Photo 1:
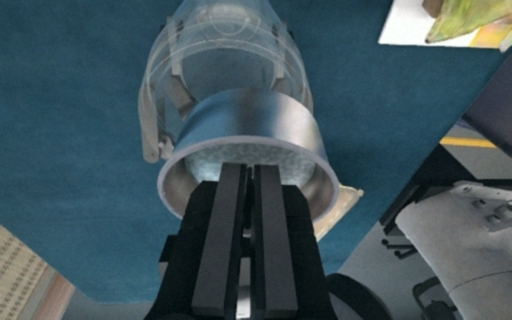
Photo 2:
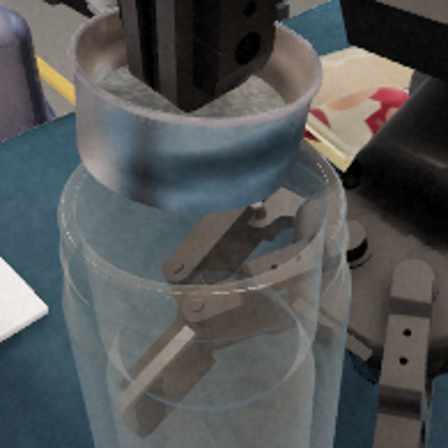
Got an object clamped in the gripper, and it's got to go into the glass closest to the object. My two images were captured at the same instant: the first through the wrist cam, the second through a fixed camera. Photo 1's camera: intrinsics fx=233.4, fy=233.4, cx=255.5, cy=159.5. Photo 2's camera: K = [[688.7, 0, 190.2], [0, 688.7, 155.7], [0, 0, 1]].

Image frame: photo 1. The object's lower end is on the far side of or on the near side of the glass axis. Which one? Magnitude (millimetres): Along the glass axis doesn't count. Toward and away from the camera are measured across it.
Far side, 3 mm
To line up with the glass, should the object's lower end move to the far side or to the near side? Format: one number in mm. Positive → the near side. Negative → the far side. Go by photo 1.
3
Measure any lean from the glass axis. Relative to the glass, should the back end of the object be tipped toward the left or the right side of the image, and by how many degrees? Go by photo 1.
Toward the right side, 6 degrees
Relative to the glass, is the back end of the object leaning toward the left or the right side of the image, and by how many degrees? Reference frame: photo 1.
Toward the left side, 6 degrees
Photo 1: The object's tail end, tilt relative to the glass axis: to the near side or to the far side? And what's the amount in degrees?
Far side, 6°
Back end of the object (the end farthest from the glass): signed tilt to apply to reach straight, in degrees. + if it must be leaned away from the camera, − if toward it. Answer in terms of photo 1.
-6°
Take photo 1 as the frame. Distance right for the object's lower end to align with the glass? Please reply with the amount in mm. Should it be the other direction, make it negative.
-7
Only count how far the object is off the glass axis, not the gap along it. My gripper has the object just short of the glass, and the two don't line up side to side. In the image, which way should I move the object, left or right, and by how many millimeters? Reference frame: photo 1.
Left, 7 mm
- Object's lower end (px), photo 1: (250, 147)
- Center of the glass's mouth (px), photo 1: (229, 127)
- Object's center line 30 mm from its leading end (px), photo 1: (247, 228)
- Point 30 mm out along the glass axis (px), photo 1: (229, 191)
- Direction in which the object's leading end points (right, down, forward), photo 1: [0.02, -0.76, 0.65]
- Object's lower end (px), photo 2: (187, 142)
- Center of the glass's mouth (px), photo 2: (200, 191)
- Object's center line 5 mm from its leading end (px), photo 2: (189, 122)
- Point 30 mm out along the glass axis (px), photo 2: (193, 68)
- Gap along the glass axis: 8 mm
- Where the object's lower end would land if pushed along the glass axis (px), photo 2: (189, 170)
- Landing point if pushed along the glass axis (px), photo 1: (249, 133)
